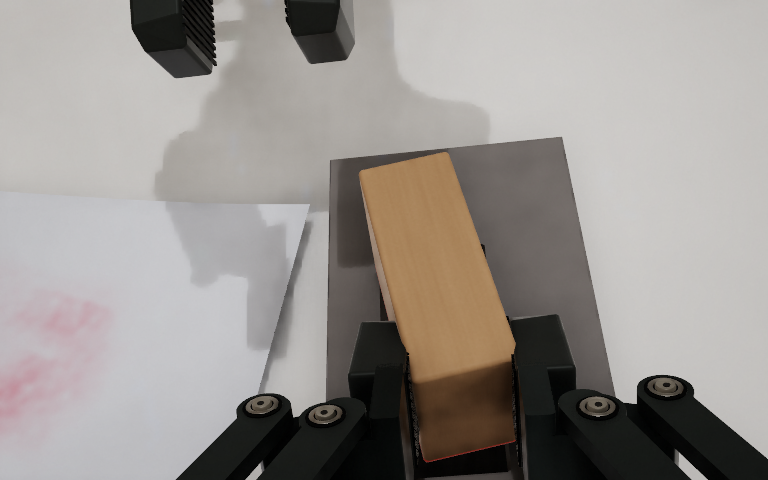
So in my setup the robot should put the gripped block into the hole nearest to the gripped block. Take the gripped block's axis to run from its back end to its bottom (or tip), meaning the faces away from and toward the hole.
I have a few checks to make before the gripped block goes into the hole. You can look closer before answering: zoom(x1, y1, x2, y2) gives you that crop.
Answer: zoom(220, 100, 600, 480)
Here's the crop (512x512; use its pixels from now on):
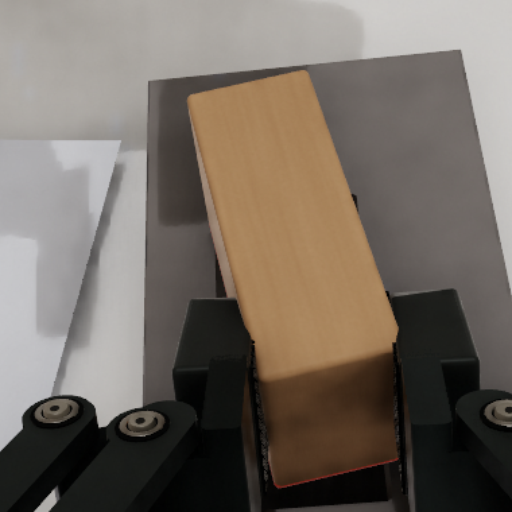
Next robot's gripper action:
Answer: Turn the gripped block 10° clockwise, as seen from its back end. Then slide it straight in.
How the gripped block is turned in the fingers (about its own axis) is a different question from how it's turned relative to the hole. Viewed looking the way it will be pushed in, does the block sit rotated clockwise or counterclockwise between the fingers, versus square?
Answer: counterclockwise
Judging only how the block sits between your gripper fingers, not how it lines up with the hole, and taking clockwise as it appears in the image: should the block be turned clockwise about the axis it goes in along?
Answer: Yes
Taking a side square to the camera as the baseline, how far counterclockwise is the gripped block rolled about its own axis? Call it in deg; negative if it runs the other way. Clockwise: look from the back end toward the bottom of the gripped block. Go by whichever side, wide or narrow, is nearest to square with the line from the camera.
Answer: 9
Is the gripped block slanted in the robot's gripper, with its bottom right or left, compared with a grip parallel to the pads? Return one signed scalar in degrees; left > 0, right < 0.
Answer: 0
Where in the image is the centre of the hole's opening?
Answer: (294, 339)
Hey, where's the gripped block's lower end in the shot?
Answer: (297, 332)
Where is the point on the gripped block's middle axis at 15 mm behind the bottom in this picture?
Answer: (291, 274)
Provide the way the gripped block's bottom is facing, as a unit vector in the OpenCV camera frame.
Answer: [0.10, 0.61, 0.79]
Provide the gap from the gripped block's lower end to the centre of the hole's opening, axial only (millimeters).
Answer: 1.2
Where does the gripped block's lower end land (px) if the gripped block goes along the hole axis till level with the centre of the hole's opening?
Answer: (297, 337)
